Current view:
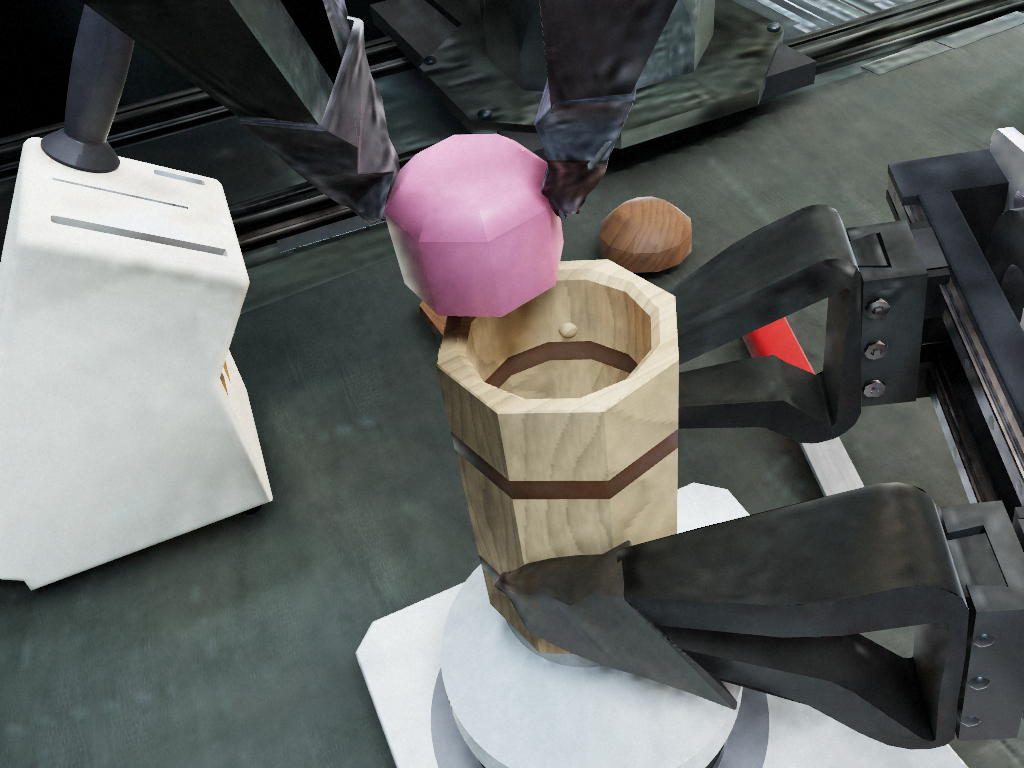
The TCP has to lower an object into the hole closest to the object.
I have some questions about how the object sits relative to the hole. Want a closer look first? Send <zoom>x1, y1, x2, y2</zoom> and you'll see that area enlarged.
<zoom>300, 0, 790, 490</zoom>
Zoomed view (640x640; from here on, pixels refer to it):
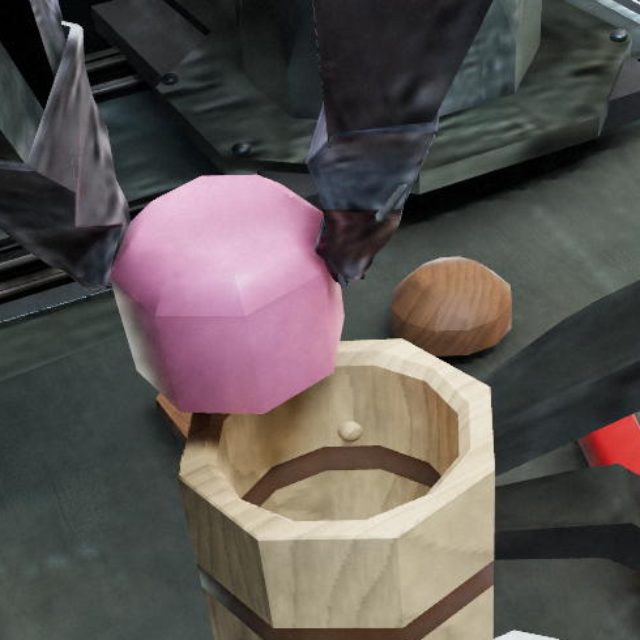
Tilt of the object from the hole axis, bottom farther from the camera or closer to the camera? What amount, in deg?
Farther, 5.7°
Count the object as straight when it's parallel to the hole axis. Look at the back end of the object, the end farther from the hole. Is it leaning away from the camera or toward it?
Toward it
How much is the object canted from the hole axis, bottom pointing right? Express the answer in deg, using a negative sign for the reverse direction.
1.7
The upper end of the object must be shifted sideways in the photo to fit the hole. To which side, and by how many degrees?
Right, 1.7°
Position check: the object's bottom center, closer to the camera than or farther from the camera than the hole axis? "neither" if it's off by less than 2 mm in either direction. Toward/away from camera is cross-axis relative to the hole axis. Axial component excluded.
Farther
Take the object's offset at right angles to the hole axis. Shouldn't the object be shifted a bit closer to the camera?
Yes
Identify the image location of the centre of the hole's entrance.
(335, 431)
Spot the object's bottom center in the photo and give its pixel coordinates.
(246, 368)
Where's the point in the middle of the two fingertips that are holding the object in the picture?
(232, 276)
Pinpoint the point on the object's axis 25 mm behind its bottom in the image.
(215, 217)
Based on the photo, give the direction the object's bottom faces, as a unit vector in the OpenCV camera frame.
[0.13, 0.66, 0.74]
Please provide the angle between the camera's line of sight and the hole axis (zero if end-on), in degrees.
51.1°
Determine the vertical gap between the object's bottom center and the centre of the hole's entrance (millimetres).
6 mm
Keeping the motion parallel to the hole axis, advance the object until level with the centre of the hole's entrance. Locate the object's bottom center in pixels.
(251, 404)
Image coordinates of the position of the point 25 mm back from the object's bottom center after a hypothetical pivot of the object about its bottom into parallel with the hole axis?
(220, 205)
